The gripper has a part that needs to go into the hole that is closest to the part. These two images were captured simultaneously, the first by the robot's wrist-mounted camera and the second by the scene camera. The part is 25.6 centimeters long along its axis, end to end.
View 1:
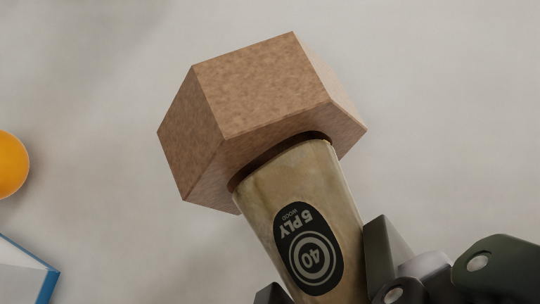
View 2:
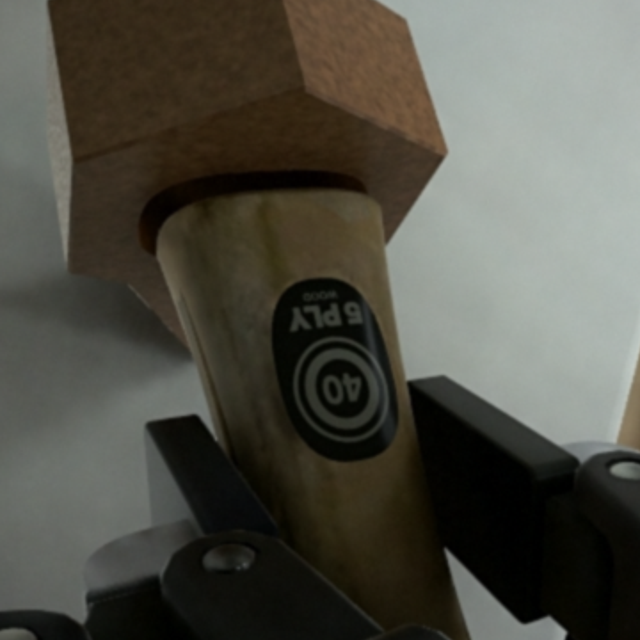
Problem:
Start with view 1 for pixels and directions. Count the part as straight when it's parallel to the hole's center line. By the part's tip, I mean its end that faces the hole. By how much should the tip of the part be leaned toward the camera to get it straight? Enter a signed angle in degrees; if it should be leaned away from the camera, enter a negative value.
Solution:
-2°
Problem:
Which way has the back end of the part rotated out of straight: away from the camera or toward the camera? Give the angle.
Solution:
Away from the camera, 2°
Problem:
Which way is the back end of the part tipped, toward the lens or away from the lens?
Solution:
Away from the lens
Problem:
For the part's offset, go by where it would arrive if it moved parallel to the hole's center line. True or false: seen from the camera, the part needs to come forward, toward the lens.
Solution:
False
